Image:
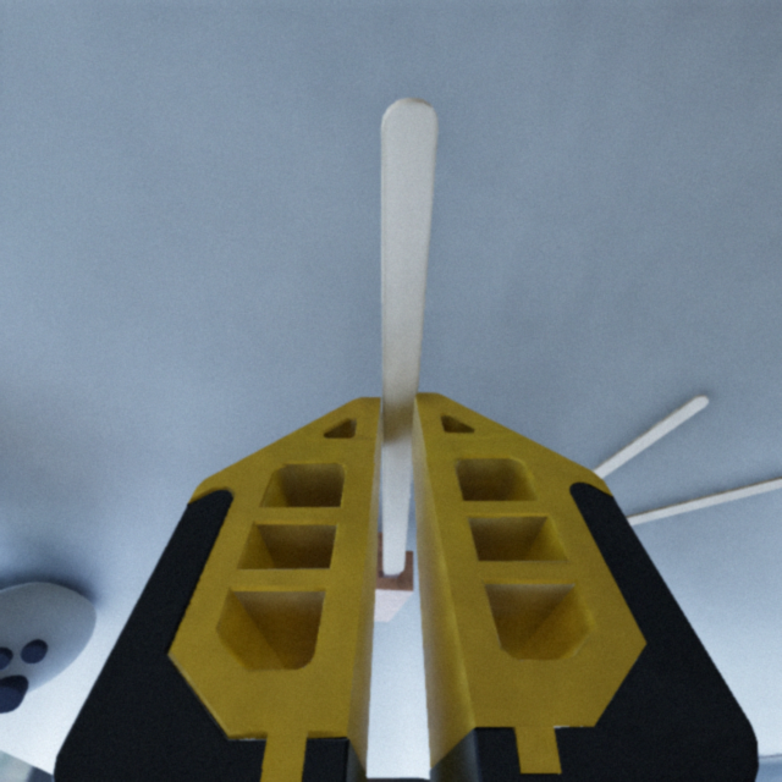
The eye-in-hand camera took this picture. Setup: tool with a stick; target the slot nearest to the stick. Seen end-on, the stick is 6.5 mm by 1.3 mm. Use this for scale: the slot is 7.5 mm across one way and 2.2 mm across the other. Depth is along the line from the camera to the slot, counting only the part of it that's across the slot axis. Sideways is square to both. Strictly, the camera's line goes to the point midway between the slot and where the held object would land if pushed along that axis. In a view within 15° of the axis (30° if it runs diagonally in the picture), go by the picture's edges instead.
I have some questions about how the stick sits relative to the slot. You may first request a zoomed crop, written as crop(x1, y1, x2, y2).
crop(320, 490, 450, 620)
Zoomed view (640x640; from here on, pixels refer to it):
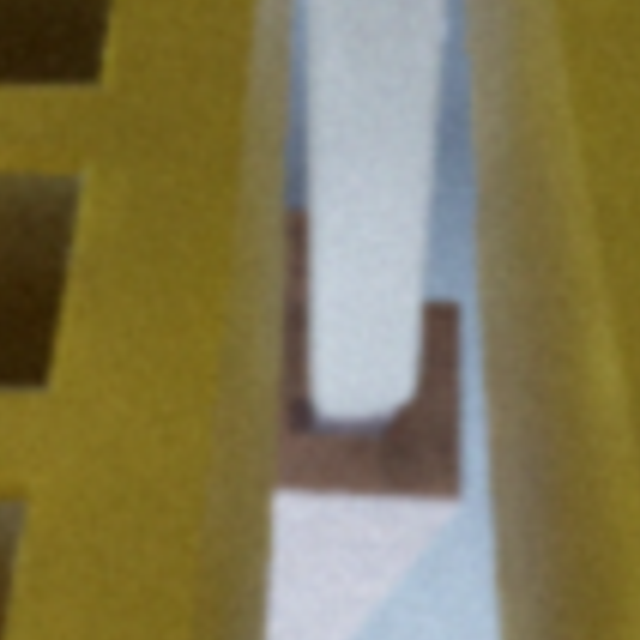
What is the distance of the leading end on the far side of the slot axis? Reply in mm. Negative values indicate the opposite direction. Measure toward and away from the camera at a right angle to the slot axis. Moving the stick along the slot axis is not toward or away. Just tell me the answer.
0
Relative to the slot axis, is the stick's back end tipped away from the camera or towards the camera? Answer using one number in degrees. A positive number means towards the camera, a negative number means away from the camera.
-1
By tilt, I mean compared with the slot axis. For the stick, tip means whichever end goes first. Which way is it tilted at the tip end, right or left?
right
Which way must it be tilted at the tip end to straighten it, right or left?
left
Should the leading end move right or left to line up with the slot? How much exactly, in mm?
0 mm
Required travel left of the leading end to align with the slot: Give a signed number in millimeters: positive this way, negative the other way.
0
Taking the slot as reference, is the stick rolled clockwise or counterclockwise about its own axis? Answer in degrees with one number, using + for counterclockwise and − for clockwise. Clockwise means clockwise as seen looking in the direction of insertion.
9
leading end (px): (363, 407)
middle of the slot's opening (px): (348, 418)
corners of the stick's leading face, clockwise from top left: (317, 403), (405, 390), (408, 410), (320, 424)
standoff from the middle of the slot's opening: 4 mm
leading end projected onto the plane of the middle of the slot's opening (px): (353, 423)
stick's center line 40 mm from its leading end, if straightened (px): (484, 208)
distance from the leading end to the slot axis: 0 mm
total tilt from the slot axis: 10 degrees
